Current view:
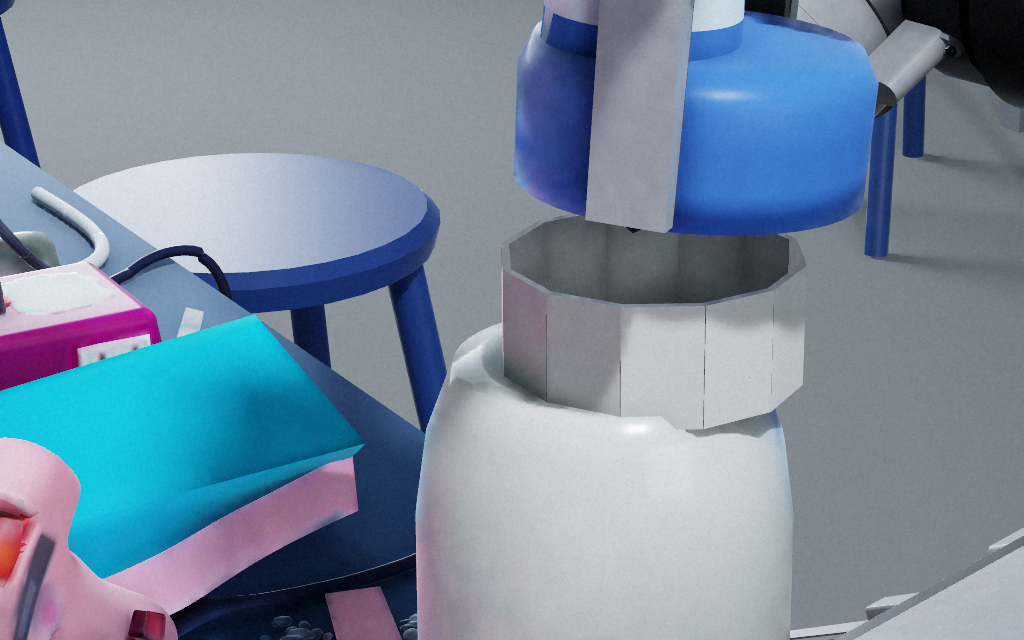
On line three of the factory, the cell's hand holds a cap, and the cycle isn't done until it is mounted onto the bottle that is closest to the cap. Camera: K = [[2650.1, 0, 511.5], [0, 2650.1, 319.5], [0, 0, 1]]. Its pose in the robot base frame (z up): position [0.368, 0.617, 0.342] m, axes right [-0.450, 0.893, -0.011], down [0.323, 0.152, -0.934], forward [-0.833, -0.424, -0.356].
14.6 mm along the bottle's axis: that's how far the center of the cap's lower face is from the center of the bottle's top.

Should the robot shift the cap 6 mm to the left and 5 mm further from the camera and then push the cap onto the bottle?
Not yet. Tilt the cap's back end 3.8 degrees to the left and 2.1 degrees nearer to the camera, pivoting on its bottom. Then make that move, and push it straight on.

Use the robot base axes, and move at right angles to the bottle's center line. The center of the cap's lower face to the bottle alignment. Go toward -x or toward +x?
-x

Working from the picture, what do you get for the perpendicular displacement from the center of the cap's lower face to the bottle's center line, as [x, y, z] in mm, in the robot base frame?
[-2.0, -7.6, 0.0]

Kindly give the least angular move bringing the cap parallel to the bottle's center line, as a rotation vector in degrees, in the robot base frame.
[3, 3, 0]

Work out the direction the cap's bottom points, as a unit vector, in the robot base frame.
[0.06, -0.05, -1.00]
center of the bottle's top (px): [651, 253]
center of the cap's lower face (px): [688, 183]
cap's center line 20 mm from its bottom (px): [697, 69]
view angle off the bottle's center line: 70.6 degrees
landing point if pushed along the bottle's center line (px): [687, 263]
